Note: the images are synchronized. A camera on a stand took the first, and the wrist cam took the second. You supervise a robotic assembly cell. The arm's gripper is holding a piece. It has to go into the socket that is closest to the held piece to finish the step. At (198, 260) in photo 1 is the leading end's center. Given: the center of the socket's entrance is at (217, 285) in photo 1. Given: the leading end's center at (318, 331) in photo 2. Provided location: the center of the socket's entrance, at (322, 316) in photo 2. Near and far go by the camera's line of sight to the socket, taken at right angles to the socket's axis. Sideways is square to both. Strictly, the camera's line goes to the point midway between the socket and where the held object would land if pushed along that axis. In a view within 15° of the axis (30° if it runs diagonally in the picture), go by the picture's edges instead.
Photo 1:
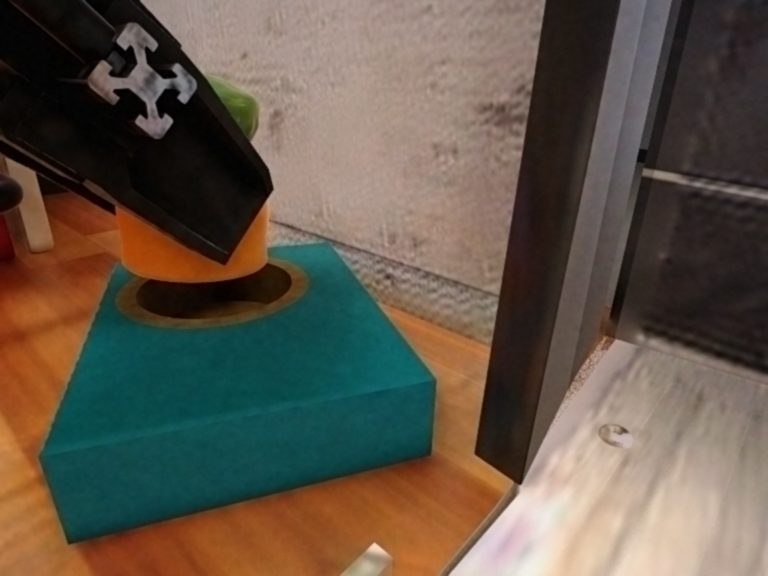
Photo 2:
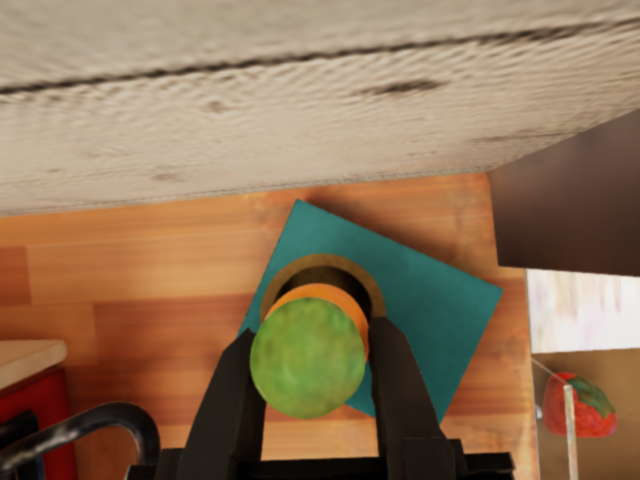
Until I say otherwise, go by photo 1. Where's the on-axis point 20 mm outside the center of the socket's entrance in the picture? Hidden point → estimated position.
(208, 216)

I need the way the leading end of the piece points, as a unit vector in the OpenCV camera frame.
[-0.09, 0.94, 0.34]

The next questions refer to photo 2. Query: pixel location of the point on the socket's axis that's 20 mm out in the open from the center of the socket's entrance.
(319, 329)

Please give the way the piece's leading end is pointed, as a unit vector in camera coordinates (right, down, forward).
[0.07, 0.08, 0.99]

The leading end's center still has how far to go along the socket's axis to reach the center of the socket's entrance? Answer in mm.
8.0 mm

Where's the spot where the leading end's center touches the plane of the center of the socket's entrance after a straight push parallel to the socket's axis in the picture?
(320, 325)

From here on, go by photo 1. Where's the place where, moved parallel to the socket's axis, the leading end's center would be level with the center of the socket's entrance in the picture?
(202, 287)

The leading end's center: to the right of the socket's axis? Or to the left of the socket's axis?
left

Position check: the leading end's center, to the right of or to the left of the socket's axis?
left

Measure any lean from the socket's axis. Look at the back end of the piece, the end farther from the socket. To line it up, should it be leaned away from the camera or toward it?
Toward it

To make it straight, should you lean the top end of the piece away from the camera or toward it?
toward

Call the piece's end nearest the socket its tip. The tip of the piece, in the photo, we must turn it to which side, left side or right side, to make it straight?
right

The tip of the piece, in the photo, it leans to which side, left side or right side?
left

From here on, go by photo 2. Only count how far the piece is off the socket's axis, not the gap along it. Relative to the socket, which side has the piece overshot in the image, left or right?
Left

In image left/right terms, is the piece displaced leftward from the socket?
Yes
